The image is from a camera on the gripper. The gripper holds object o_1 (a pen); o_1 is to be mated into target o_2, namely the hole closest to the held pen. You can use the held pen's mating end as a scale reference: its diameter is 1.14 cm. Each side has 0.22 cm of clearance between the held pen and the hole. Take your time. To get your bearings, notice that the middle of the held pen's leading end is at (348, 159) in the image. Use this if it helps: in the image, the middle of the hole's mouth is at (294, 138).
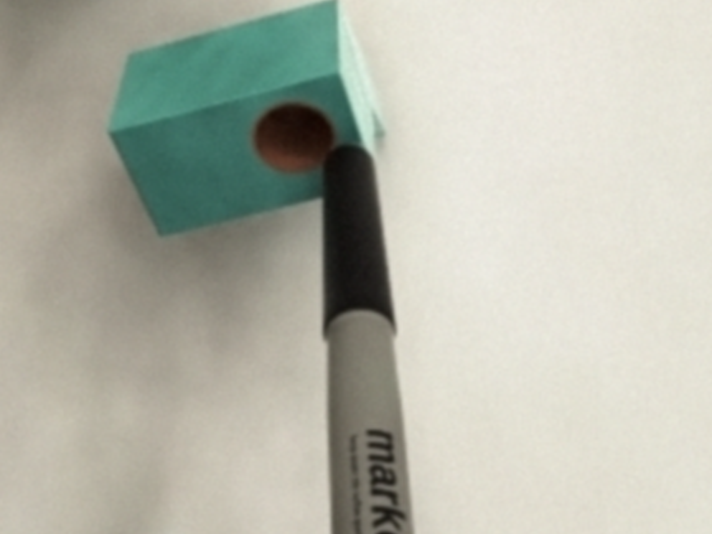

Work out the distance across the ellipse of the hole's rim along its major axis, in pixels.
78
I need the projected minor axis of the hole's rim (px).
65
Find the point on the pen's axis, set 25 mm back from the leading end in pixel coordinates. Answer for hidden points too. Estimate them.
(353, 235)
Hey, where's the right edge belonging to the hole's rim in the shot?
(333, 138)
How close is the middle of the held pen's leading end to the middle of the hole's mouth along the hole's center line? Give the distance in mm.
1.5 mm
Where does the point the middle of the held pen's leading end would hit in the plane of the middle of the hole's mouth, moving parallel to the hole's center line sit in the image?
(348, 155)
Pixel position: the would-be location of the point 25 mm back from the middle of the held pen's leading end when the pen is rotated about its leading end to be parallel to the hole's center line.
(351, 233)
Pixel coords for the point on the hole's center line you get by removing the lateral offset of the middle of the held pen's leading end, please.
(294, 142)
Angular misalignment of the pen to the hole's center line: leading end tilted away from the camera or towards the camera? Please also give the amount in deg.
0.9 deg towards
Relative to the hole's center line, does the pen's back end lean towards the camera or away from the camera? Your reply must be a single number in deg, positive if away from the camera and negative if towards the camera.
0.9
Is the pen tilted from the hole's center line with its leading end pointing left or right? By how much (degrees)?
0.9 deg left
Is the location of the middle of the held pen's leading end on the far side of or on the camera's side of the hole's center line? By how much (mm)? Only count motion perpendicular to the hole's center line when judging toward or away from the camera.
4.2 mm to the far side
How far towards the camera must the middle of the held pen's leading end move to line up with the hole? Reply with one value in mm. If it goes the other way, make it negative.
4.2
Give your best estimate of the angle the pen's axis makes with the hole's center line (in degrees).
1.3
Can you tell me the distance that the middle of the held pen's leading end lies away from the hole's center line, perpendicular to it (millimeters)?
11.9
